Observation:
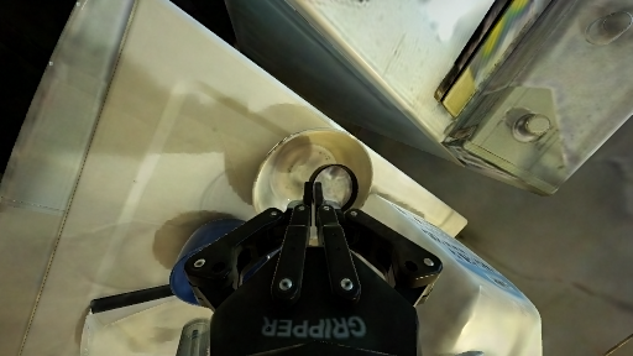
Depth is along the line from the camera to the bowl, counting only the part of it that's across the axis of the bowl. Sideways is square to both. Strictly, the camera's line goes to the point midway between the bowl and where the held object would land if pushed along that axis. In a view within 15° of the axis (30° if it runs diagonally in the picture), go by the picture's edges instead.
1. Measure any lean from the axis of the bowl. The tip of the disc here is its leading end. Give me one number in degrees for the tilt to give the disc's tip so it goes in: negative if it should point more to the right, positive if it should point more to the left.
-11°
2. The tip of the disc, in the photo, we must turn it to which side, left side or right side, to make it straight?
right
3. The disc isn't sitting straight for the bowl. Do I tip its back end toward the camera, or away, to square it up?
Away
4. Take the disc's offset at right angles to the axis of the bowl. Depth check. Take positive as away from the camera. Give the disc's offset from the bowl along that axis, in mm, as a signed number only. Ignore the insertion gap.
-7.5
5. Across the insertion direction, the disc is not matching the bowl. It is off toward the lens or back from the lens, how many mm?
Toward the lens, 7.5 mm.
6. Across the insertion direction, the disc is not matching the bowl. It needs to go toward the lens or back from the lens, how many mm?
Back from the lens, 7.5 mm.
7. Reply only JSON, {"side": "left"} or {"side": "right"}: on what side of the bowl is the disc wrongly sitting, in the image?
{"side": "right"}
